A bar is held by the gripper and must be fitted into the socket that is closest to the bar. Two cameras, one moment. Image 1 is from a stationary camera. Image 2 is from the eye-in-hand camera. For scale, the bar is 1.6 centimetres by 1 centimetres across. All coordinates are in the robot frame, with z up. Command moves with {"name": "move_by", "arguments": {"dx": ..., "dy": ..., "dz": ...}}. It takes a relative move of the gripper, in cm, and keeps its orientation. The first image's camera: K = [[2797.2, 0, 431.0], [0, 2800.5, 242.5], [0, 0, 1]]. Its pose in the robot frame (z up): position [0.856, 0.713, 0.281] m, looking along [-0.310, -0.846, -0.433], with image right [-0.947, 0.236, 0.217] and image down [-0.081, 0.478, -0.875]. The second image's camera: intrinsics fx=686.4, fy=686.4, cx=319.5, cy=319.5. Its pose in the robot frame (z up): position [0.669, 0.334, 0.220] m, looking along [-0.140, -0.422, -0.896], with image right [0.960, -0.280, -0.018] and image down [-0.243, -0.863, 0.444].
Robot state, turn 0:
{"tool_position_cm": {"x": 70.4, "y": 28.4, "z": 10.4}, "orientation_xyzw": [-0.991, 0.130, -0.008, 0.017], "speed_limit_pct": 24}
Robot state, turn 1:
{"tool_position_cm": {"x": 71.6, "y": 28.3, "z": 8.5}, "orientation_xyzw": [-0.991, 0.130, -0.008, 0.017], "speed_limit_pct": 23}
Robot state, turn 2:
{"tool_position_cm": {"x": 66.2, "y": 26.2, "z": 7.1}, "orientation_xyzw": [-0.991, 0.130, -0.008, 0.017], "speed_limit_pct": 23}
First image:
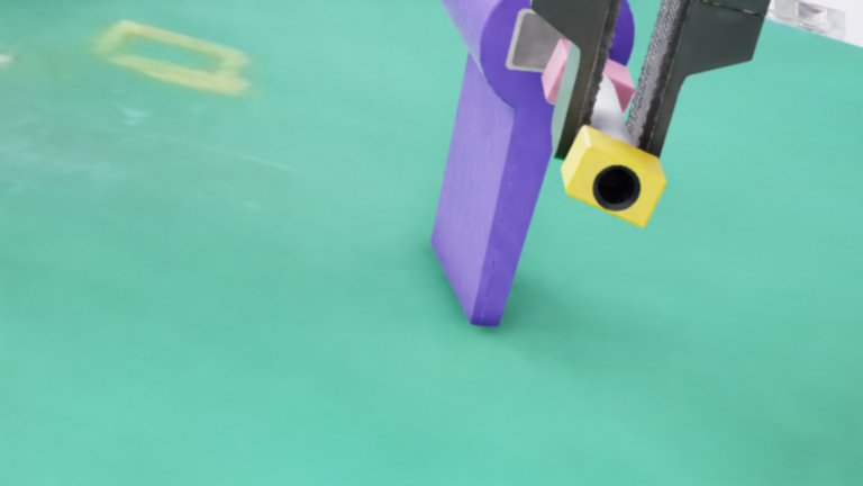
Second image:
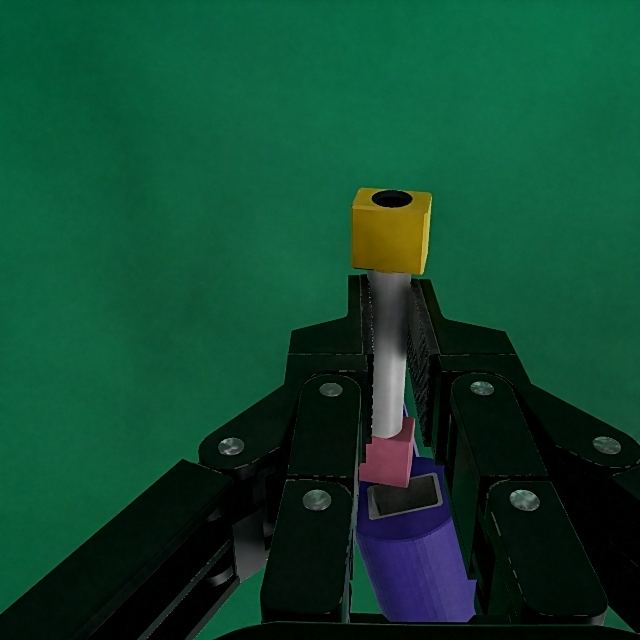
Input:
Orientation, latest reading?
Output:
[-0.991, 0.130, -0.008, 0.017]
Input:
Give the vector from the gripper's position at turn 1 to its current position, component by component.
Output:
{"x": -5.4, "y": -2.1, "z": -1.4}
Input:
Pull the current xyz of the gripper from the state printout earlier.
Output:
{"x": 66.2, "y": 26.2, "z": 7.1}
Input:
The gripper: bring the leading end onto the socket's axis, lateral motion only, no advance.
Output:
{"name": "move_by", "arguments": {"dx": 0.4, "dy": 0.0, "dz": 0.3}}
